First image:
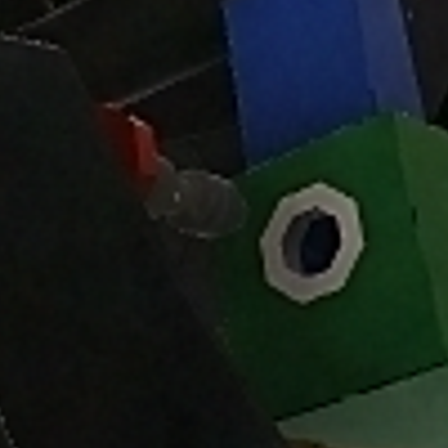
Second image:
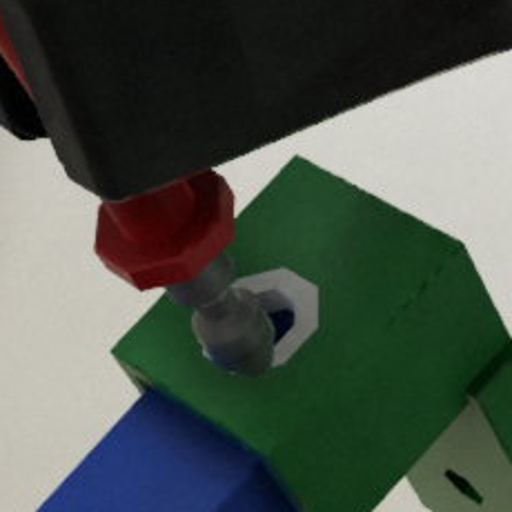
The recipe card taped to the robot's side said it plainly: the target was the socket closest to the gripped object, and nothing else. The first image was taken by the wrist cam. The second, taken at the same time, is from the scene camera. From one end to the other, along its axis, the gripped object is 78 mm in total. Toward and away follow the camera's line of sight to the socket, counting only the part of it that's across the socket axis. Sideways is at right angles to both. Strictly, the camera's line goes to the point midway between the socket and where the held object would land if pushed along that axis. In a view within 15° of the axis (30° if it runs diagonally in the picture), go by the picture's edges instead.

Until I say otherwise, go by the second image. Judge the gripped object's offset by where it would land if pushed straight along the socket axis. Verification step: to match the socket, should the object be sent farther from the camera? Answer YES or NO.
YES
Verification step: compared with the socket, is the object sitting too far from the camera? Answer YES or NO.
NO
